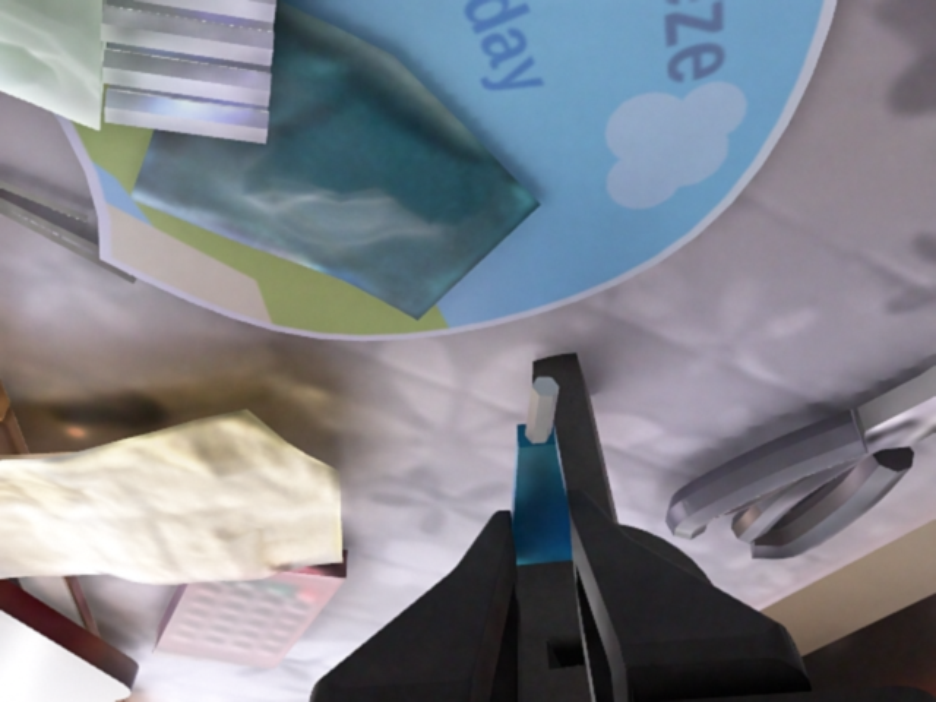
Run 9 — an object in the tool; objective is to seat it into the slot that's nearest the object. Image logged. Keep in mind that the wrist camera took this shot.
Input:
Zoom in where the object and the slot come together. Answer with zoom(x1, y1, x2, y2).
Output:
zoom(350, 360, 680, 690)
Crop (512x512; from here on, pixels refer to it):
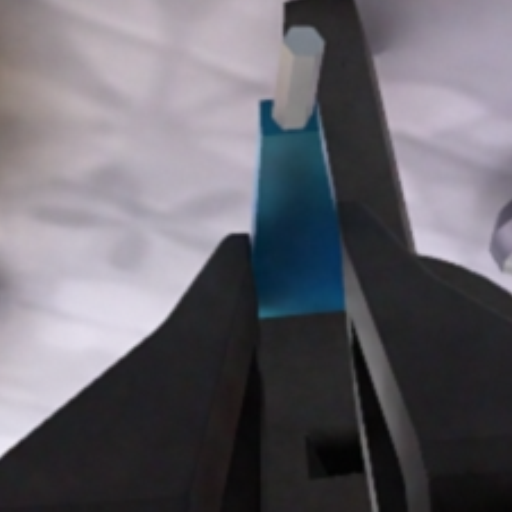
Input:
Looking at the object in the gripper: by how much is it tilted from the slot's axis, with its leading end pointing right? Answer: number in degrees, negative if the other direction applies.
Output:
-11
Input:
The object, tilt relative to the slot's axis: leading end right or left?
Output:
left
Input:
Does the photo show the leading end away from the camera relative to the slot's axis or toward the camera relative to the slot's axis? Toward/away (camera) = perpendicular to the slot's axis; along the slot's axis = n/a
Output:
away
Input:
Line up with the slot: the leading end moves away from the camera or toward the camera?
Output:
toward
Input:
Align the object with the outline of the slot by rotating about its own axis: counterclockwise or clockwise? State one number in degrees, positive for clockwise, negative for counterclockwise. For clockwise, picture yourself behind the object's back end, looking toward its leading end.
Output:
-1
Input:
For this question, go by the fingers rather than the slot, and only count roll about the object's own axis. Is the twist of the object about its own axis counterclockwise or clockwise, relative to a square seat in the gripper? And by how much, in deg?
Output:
clockwise, 1°
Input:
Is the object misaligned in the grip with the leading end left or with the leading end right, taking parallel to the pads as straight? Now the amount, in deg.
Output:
left, 2°
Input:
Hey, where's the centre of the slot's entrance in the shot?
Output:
[362, 446]
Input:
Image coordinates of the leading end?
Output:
[299, 300]
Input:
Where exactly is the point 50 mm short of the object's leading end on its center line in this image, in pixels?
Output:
[291, 56]
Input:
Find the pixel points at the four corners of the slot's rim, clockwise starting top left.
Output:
[304, 429], [416, 414], [422, 464], [308, 480]
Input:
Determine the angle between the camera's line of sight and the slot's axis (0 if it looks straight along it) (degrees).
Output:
26°
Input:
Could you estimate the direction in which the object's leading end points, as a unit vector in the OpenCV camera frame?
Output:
[0.08, 0.66, 0.74]
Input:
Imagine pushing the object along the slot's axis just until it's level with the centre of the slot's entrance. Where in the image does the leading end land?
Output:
[341, 392]
